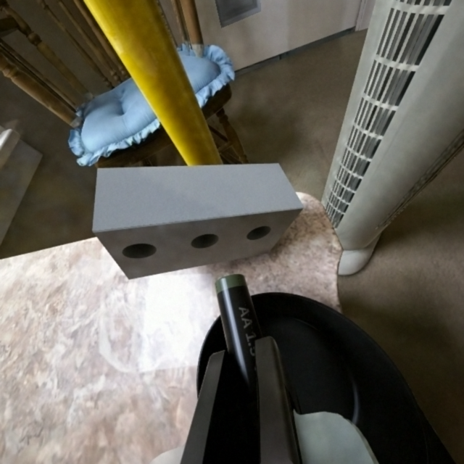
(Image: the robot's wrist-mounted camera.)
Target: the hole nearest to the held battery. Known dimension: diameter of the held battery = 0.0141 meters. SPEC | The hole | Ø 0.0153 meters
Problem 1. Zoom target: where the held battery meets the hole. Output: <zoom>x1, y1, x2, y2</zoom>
<zoom>70, 180, 320, 430</zoom>
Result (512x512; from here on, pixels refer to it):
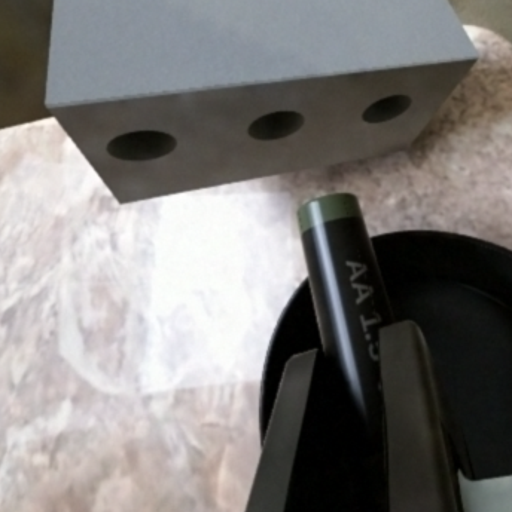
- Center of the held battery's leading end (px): (325, 199)
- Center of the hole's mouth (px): (276, 126)
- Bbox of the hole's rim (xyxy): [247, 110, 304, 140]
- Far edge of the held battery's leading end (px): (326, 209)
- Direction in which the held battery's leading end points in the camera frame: [-0.25, -0.83, 0.50]
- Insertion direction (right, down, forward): [-0.28, -0.84, 0.48]
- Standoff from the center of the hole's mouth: 24.8 mm
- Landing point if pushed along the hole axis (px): (298, 106)
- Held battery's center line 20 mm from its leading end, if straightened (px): (352, 295)
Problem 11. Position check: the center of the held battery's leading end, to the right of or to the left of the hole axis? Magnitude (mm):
6.8 mm right
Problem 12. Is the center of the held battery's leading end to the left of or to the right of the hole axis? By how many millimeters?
6.8 mm right
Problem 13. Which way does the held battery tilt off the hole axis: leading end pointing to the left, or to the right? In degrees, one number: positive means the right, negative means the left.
1.5
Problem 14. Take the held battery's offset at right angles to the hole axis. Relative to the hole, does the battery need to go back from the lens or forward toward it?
Back from the lens, 7.1 mm.
